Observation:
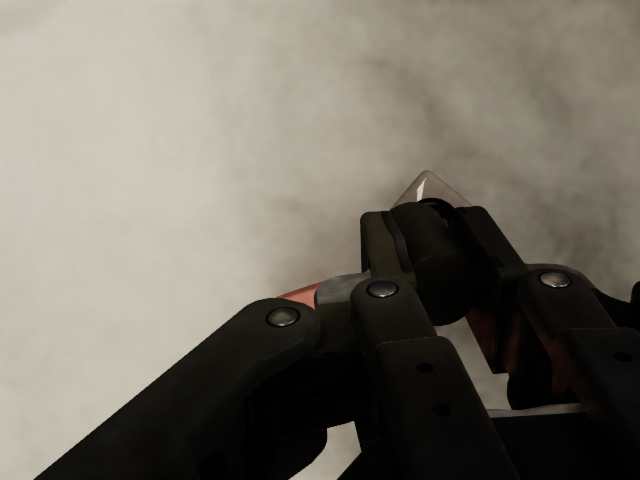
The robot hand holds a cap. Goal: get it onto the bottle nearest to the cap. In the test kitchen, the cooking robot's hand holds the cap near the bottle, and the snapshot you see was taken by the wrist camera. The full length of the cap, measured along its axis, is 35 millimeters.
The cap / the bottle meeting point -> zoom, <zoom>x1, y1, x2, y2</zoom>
<zoom>330, 170, 500, 340</zoom>
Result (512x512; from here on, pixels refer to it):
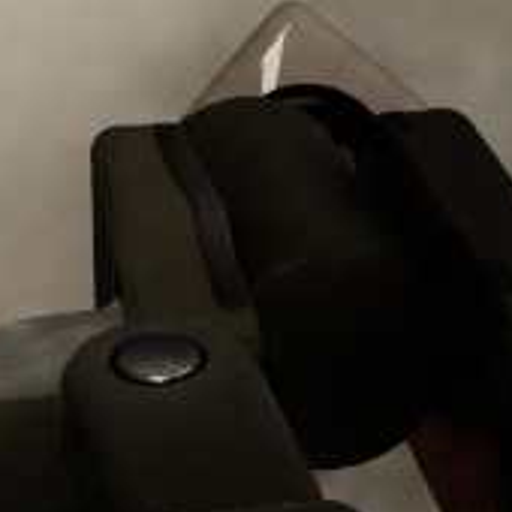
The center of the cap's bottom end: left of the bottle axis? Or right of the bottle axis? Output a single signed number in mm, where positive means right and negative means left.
-7.2
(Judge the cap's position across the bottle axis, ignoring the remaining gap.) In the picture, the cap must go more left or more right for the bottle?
More right
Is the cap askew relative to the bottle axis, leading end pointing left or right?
left
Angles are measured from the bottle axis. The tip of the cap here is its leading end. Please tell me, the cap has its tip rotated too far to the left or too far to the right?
Too far to the left.
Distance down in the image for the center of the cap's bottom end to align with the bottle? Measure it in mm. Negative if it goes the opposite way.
-1.8
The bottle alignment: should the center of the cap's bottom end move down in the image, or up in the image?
up
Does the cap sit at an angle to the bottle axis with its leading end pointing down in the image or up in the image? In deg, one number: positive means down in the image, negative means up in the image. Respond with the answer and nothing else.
-20
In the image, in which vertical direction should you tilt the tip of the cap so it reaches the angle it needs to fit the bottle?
Down
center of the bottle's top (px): [323, 171]
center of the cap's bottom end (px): [243, 191]
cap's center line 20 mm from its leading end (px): [290, 283]
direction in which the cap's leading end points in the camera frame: [-0.06, -0.35, 0.94]
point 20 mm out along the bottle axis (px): [338, 169]
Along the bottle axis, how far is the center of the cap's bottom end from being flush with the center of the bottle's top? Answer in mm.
Can't tell exactly when looking along the axis: roughly 0 to 19 mm. A look from the side would settle it.
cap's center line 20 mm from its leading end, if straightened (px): [249, 192]
